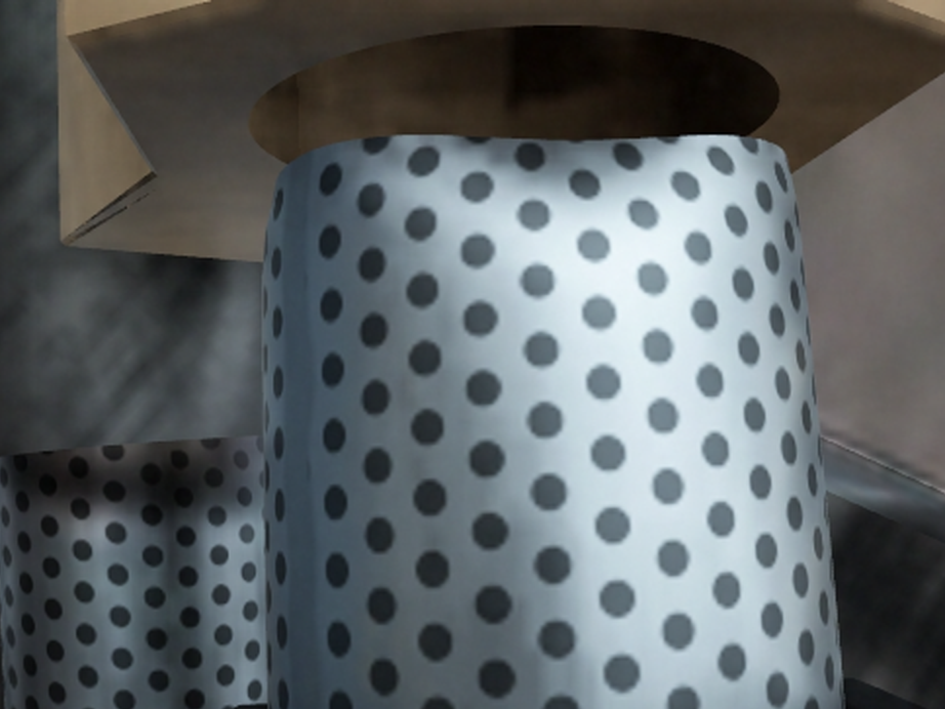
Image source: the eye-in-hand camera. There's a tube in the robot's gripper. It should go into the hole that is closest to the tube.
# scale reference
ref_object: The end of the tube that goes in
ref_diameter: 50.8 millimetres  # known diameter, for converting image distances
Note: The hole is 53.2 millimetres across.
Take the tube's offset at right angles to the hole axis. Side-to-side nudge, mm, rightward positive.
-0.9 mm
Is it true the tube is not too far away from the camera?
Yes
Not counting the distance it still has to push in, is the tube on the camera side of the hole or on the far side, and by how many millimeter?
On the camera side, 6.8 mm.
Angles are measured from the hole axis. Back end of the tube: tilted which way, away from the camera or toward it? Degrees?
Toward the camera, 2°
